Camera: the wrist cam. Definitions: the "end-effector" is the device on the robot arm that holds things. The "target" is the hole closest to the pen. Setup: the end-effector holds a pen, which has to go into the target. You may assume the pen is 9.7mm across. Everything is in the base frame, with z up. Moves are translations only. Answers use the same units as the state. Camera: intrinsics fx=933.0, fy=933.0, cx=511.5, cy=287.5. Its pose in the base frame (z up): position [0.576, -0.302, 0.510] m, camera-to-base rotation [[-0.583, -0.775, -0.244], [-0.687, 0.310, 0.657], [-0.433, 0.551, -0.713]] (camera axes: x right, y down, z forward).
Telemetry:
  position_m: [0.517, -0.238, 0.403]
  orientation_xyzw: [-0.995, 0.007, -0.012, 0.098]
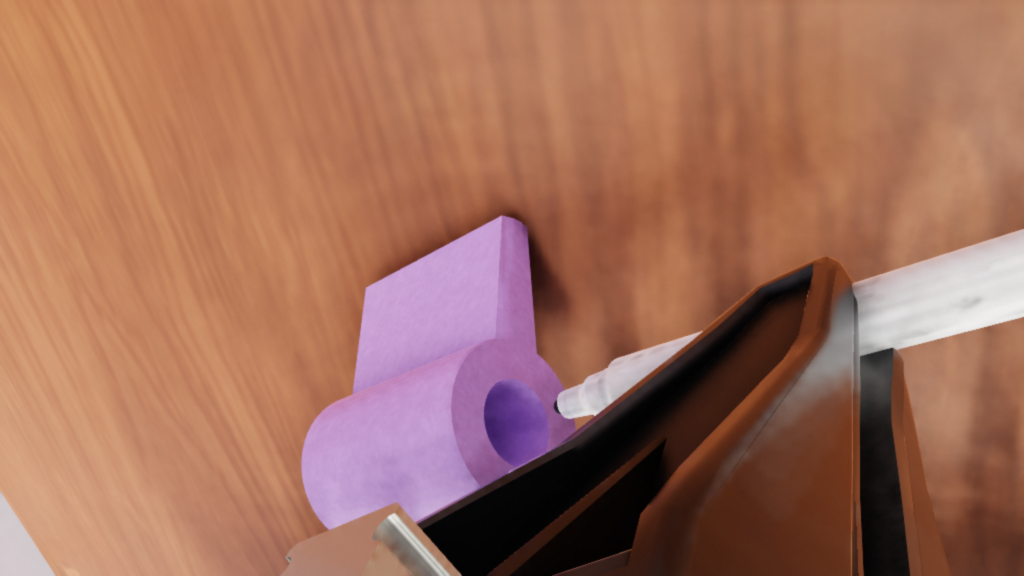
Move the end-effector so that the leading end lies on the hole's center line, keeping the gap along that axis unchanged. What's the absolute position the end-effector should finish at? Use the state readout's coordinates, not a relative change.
[0.519, -0.238, 0.408]
